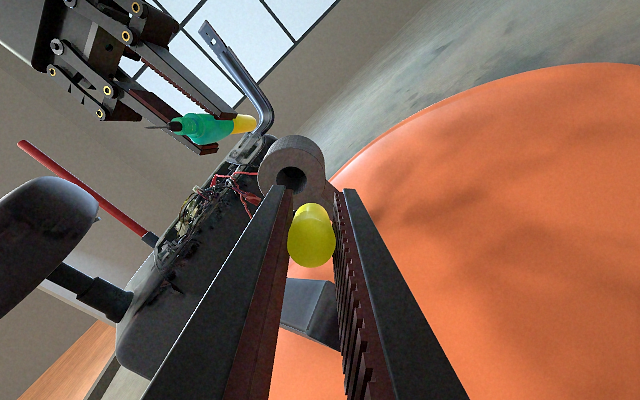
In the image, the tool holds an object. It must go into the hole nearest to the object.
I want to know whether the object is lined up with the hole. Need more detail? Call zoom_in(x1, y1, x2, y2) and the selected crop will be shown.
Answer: zoom_in(170, 140, 400, 370)
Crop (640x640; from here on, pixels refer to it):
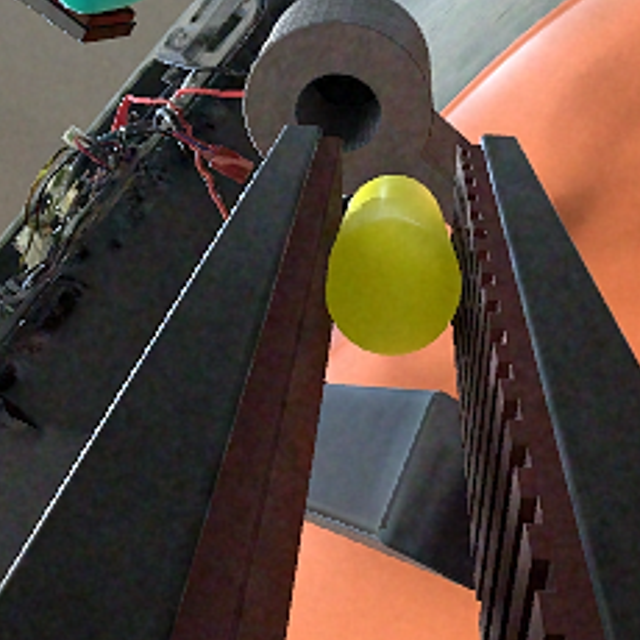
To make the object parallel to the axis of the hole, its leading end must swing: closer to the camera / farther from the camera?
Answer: Closer
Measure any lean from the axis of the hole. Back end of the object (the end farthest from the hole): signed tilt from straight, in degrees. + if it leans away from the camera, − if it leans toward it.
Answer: -23°
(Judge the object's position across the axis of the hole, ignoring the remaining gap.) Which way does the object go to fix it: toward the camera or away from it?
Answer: Toward the camera, 3 mm.
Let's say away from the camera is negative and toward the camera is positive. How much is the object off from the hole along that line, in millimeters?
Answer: -3 mm
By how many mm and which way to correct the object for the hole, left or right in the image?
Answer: 13 mm left
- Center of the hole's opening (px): (338, 114)
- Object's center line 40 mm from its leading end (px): (392, 276)
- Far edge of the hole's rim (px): (334, 152)
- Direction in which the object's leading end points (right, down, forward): [-0.03, -0.08, 1.00]
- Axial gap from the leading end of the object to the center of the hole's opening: 35 mm
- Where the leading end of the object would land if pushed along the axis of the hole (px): (397, 135)
